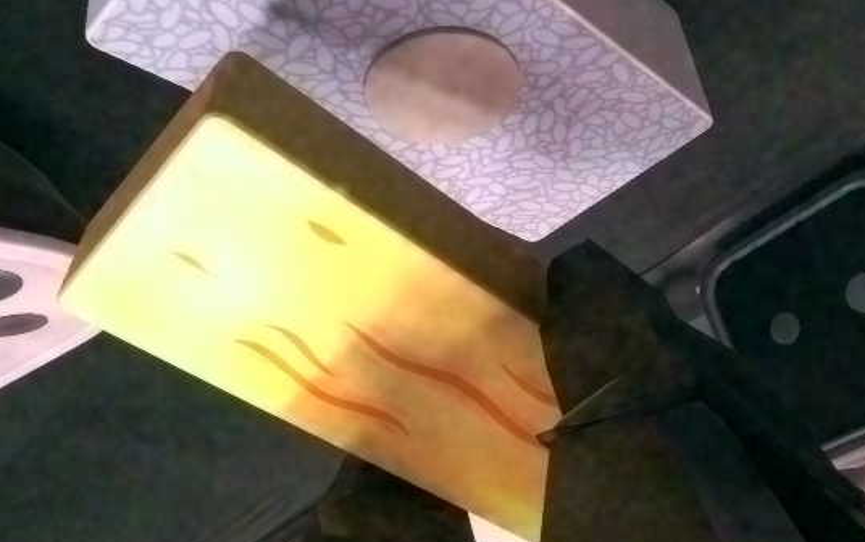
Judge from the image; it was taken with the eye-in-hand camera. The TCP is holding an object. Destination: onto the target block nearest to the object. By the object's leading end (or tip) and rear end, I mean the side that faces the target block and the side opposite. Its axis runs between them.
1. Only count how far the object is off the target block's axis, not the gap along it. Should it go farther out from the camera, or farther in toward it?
Farther in toward the camera, 4.1 mm.
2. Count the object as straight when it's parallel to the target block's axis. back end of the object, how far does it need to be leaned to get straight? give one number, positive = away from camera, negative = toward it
+18.5°
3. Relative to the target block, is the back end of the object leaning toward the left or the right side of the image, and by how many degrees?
Toward the left side, 4.7 degrees
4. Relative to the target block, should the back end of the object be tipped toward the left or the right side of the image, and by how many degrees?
Toward the right side, 4.7 degrees
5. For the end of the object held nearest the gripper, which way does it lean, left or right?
left
